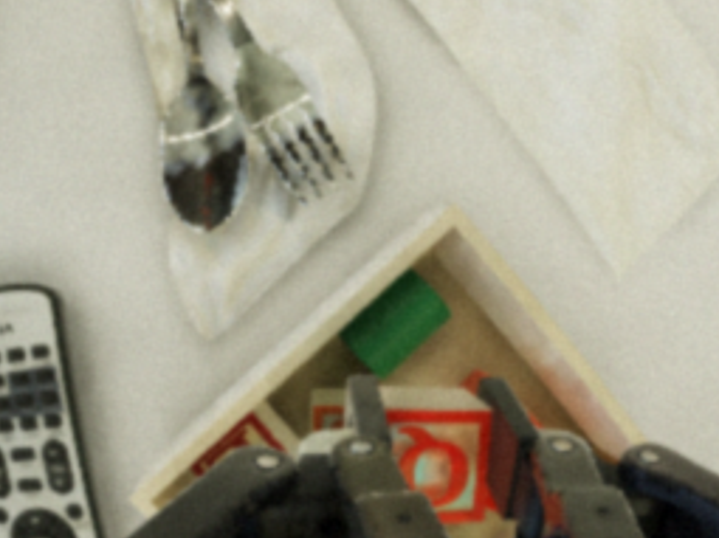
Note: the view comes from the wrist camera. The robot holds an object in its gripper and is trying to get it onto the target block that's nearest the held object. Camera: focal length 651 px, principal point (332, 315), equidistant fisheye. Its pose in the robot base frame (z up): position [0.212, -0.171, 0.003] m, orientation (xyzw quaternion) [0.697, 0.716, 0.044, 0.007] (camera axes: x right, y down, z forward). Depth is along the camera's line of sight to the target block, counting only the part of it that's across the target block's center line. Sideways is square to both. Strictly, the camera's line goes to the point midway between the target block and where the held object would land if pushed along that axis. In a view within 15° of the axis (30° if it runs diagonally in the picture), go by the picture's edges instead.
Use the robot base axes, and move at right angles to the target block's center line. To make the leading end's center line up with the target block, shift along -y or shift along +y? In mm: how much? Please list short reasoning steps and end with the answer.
Move right ≈ -17.5 mm, along [-0.45, 0.89, 0.00]
Move farther from the camera ≈ 5.3 mm, along [0.89, 0.45, 0.00]
y: -17.5 × 0.89 + 5.3 × 0.45 = -13.2 mm
Answer: 13.2 mm -y
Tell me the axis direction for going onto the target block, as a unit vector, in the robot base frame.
[0.00, 0.00, -1.00]
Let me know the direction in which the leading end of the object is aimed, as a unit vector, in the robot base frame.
[0.00, 0.00, -1.00]
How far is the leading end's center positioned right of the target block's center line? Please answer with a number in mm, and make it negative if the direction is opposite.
+17.5
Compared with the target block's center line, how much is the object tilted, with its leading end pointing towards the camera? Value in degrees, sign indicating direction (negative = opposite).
0
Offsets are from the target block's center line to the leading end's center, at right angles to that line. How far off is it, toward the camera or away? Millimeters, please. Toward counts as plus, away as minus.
+5.3 mm
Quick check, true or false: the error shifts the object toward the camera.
True
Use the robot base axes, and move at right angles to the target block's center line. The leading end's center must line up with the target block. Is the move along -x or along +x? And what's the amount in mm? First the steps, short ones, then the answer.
Move right ≈ -17.5 mm, along [-0.45, 0.89, 0.00]
Move farther from the camera ≈ 5.3 mm, along [0.89, 0.45, 0.00]
x: -17.5 × -0.45 + 5.3 × 0.89 = 12.6 mm
Answer: 12.6 mm +x
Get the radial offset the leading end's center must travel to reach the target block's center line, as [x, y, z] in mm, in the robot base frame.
[12.6, -13.2, 0.0]
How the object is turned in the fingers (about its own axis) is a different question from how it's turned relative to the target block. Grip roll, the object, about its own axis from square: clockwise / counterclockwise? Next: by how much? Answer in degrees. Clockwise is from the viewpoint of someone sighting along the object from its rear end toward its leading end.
0 deg
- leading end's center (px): (412, 437)
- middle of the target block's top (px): (355, 447)
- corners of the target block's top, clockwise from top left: (312, 403), (400, 405), (396, 488), (310, 487)
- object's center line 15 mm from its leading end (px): (421, 452)
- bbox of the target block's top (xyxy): [310, 403, 400, 488]
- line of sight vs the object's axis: 18 deg
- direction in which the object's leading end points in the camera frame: [-0.05, -0.07, 1.00]
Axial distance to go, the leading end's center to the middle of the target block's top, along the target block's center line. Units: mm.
Hard to tell from this far: probably 30 to 53 mm. A closer look would help.
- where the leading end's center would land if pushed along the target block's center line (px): (394, 411)
